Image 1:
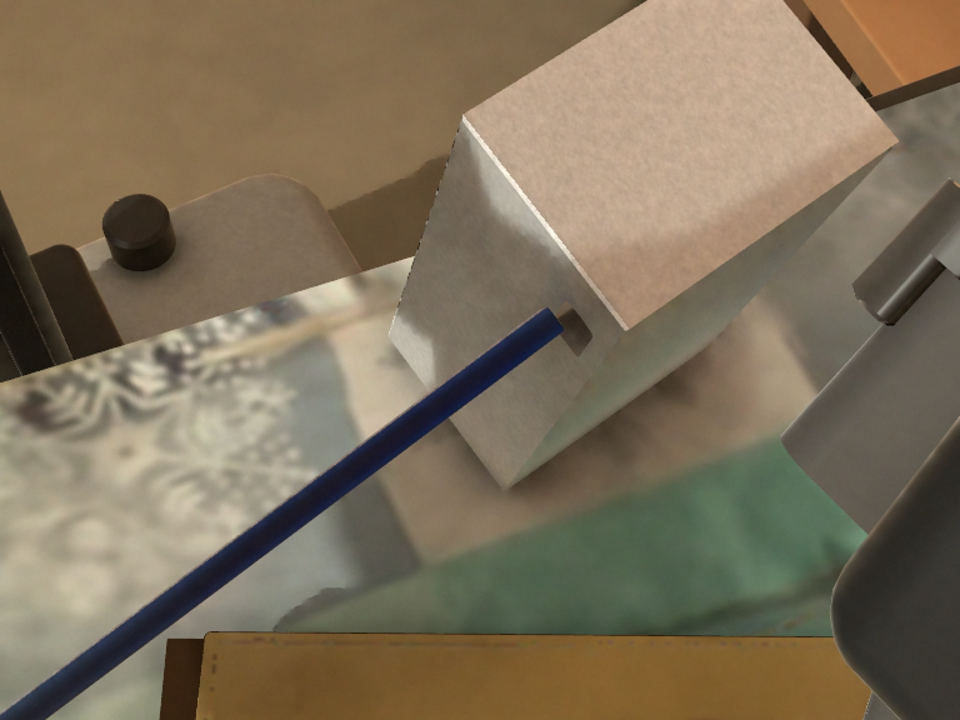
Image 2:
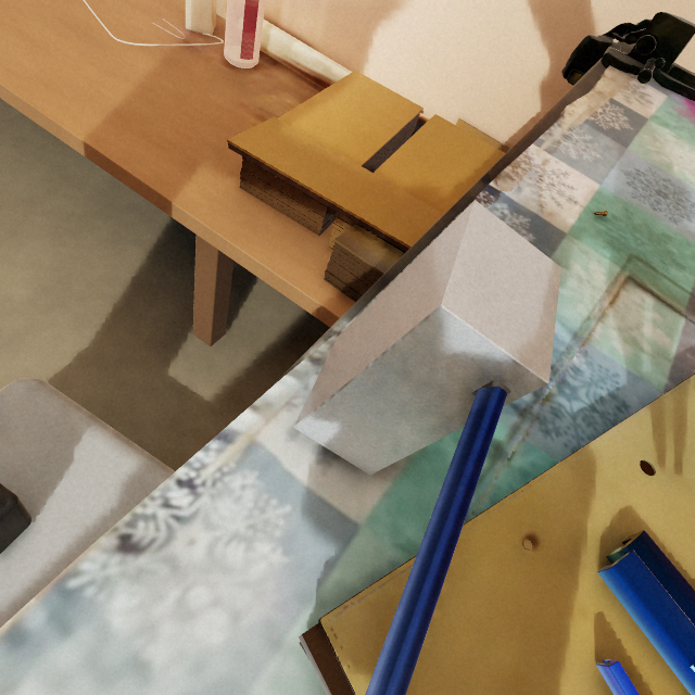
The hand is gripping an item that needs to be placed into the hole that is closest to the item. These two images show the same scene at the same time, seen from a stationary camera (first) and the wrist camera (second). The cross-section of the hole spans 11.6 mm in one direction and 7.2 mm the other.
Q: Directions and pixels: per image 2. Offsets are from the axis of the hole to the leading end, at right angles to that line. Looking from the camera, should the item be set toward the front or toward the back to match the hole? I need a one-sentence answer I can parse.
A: It should be set toward the back.
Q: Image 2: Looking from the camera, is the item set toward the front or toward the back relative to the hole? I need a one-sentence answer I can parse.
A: It is set toward the front.
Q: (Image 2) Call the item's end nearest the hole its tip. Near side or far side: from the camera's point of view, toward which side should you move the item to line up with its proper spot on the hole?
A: Far side
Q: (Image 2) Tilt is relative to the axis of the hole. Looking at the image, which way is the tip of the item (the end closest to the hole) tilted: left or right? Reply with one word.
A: right
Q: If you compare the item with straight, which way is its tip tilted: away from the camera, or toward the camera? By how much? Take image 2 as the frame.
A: Toward the camera, 11 degrees
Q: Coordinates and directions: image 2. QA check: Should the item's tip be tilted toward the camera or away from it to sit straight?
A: The tip should be tilted 11° away from the camera.
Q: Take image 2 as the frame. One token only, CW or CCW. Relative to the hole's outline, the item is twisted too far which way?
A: CW
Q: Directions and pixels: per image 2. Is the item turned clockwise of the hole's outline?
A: Yes.
